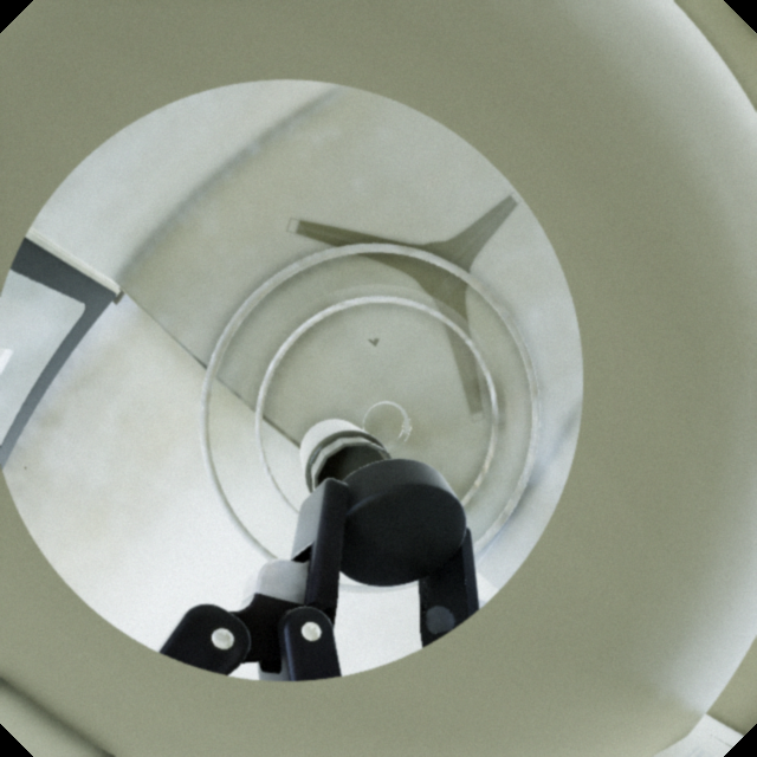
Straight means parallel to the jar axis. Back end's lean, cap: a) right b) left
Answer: b

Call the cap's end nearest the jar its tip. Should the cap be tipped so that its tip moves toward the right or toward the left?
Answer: Its tip should move toward the left.

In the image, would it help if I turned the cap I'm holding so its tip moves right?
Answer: No

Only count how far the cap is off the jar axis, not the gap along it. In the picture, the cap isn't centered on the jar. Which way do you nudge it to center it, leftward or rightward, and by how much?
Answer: Leftward, 3.8 mm

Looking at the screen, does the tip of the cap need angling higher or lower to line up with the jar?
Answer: Lower

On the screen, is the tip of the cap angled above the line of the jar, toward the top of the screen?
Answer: Yes

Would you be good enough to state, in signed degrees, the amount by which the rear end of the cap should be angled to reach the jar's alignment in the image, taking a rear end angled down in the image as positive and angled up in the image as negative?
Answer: -18.4°
